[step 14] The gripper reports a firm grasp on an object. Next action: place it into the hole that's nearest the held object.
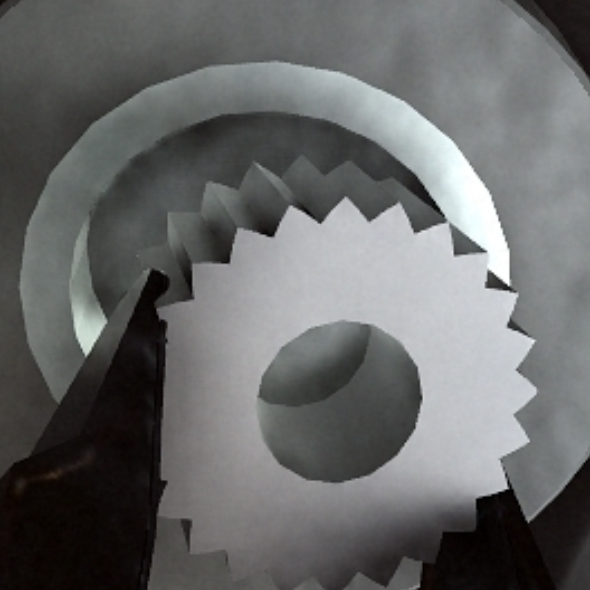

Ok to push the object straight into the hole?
Not yet. Tilt the object's back end 11° left and 9° farther from the camera, pivoting on its leading end. Move the object 3.6 mm left. Then push it straight in.
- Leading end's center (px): (298, 335)
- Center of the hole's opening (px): (267, 297)
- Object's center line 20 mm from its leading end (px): (338, 400)
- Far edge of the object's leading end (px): (292, 509)
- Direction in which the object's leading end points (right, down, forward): [-0.24, -0.18, 0.95]
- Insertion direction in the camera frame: [-0.03, -0.33, 0.94]
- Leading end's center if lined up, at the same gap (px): (264, 325)
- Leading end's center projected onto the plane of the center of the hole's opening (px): (299, 307)
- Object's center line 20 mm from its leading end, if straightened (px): (294, 432)
